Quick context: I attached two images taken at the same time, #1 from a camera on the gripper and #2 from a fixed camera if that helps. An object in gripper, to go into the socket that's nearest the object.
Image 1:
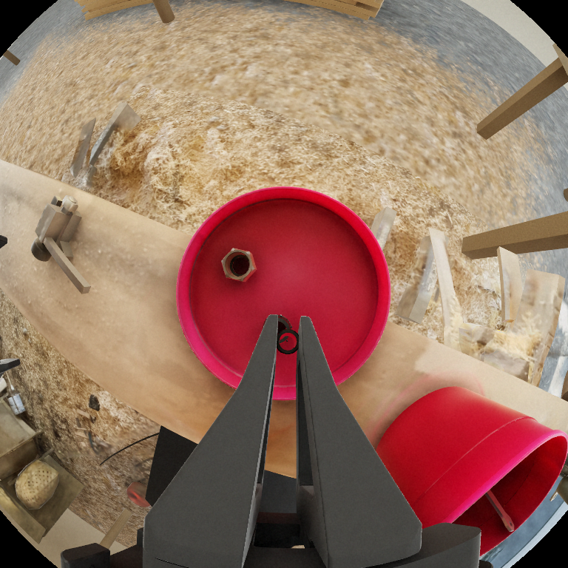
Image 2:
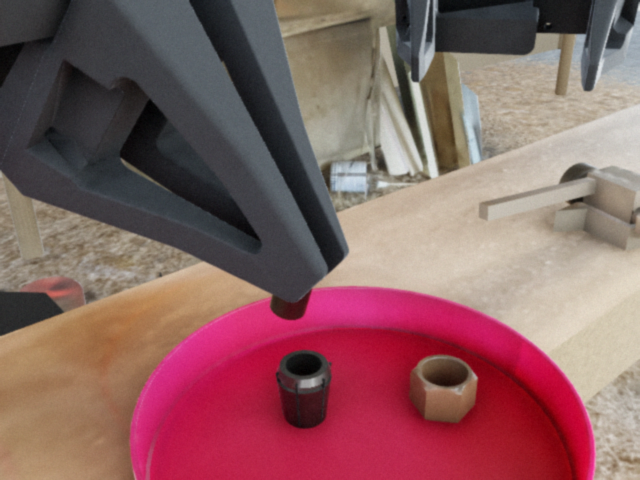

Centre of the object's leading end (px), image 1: (286, 343)
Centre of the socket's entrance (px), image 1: (276, 330)
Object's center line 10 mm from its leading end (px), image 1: (287, 342)
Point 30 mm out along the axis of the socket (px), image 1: (274, 345)
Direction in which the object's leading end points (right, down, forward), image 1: [-0.02, 0.28, 0.96]
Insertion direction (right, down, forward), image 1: [0.01, -0.01, 1.00]
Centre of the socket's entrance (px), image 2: (303, 364)
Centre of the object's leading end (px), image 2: (287, 308)
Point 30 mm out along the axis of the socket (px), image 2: (300, 270)
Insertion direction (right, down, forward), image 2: [0.02, 0.90, 0.44]
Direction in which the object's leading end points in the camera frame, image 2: [-0.23, 0.80, 0.55]
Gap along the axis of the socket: 21 mm
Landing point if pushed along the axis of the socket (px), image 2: (290, 373)
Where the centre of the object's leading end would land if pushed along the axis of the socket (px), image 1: (286, 333)
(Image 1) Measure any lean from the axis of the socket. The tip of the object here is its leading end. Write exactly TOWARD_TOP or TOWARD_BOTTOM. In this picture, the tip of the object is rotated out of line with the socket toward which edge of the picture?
TOWARD_BOTTOM
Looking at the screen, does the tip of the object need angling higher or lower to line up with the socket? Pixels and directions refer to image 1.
Higher
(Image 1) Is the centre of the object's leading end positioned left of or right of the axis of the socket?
Right
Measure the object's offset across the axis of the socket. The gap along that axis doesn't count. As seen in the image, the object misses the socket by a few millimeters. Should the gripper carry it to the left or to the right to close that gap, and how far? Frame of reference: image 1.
To the left, 5 mm
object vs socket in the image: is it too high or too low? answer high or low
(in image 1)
low
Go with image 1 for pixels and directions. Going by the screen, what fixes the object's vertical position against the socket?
Bring it higher
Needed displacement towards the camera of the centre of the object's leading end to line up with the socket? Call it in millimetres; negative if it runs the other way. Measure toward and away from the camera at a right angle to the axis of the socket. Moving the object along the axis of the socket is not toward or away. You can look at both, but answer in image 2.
-4
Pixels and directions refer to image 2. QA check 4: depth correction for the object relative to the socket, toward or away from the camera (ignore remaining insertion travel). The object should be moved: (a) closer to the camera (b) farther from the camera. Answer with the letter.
b
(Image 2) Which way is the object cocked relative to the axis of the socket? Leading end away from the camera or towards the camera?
Away
